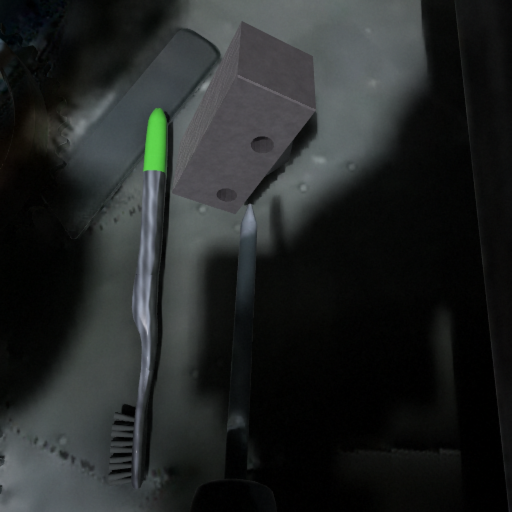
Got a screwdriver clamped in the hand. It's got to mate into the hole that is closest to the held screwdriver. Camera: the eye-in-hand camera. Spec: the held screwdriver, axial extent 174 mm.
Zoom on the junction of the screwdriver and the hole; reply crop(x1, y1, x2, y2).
crop(180, 90, 380, 290)
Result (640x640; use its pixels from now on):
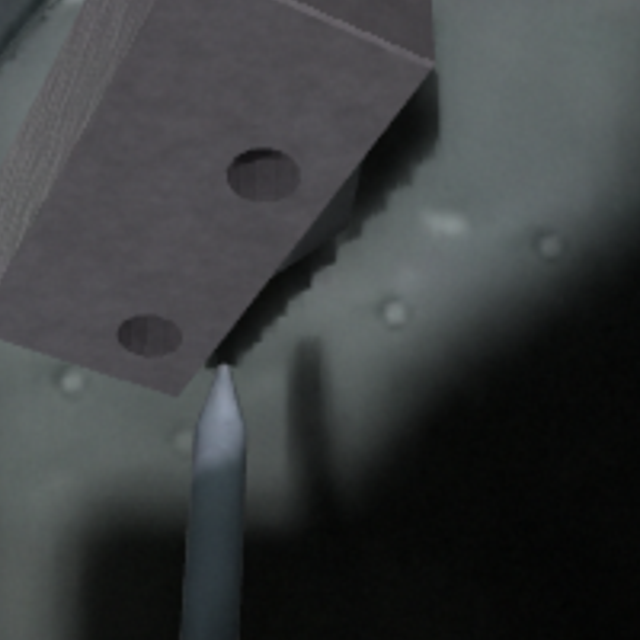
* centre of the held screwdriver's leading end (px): (224, 367)
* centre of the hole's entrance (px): (263, 176)
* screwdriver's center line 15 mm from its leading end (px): (218, 493)
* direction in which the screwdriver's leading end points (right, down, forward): [0.03, -0.84, 0.55]
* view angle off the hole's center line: 44°
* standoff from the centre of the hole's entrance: 27.3 mm
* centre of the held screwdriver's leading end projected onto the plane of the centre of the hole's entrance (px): (233, 170)
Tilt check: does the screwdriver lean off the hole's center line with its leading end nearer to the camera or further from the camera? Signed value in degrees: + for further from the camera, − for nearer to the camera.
0
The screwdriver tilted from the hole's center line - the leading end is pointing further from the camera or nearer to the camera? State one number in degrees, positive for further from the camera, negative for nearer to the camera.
0
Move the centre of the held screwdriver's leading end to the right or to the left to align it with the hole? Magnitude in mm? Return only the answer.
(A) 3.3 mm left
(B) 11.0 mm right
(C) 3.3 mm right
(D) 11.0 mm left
C
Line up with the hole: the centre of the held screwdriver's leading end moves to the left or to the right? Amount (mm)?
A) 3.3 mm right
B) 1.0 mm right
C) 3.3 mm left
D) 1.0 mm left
A
